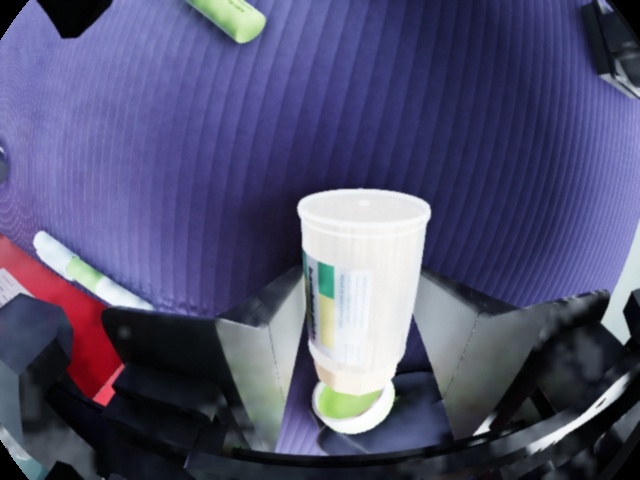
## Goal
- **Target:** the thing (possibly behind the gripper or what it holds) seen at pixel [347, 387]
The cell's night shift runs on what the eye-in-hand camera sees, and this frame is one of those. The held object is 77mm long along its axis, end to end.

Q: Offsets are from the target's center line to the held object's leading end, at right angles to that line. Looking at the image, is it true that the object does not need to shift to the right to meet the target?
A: Yes

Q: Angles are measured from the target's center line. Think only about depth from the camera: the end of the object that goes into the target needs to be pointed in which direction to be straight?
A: Toward the camera

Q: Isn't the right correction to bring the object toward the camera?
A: No

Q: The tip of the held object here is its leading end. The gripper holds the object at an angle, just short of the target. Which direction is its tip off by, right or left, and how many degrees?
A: Left, 22.6 degrees

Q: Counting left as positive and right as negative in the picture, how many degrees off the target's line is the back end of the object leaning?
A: -22.6°
